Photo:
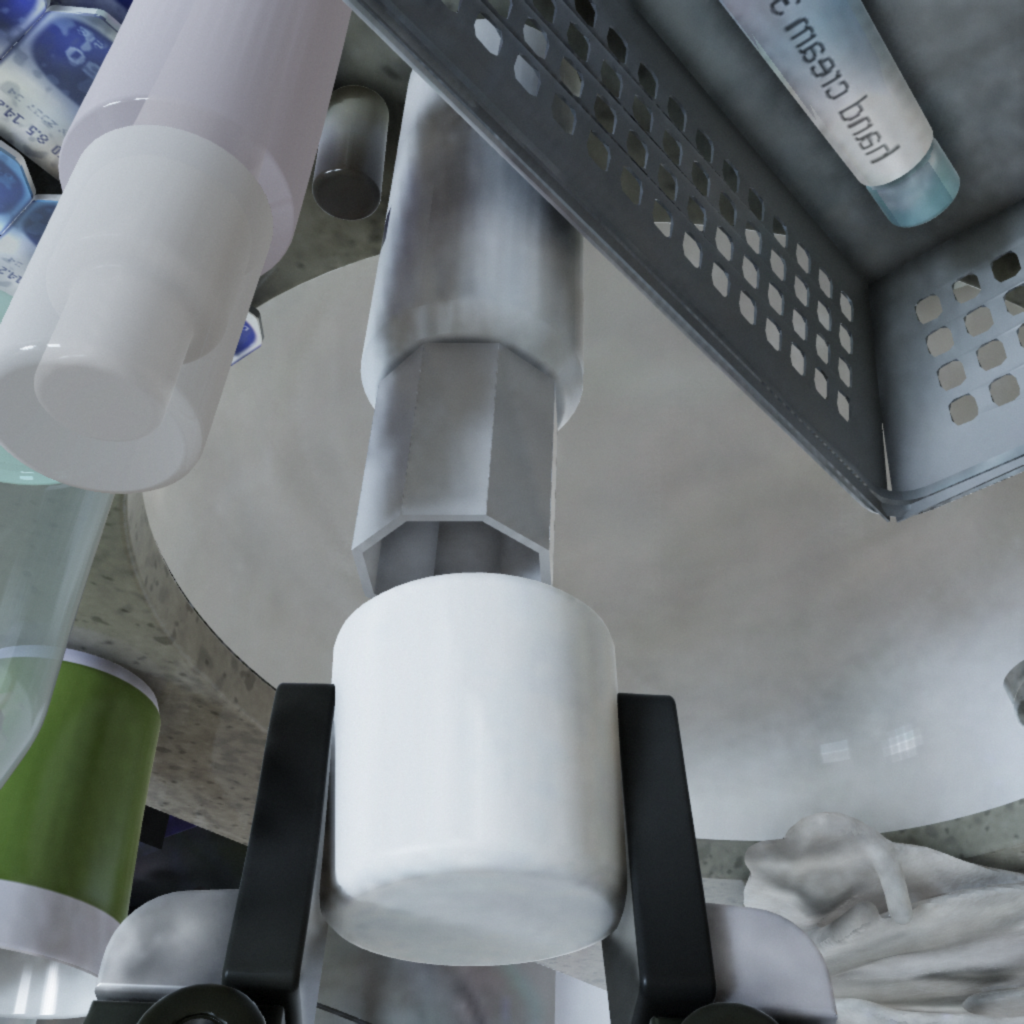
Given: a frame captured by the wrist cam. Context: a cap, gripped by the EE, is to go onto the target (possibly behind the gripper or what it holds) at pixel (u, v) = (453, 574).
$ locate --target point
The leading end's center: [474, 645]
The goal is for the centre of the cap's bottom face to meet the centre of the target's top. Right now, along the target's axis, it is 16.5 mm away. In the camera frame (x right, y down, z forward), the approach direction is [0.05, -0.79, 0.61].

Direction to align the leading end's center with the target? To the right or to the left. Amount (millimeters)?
4 mm left
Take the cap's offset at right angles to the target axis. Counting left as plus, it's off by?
-4 mm
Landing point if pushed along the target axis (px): [483, 538]
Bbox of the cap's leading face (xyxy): [337, 565, 612, 710]
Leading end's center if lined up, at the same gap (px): [443, 678]
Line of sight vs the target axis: 56°
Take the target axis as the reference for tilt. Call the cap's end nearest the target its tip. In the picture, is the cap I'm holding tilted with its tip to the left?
Yes
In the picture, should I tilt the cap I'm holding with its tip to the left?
No
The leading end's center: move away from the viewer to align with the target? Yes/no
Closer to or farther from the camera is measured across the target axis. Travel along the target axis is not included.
Yes
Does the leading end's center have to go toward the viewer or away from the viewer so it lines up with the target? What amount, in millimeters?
9 mm away
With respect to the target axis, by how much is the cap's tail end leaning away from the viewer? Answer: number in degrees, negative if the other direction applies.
-1
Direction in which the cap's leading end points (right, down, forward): [-0.02, -0.78, 0.62]
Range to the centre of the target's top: 15.9 cm
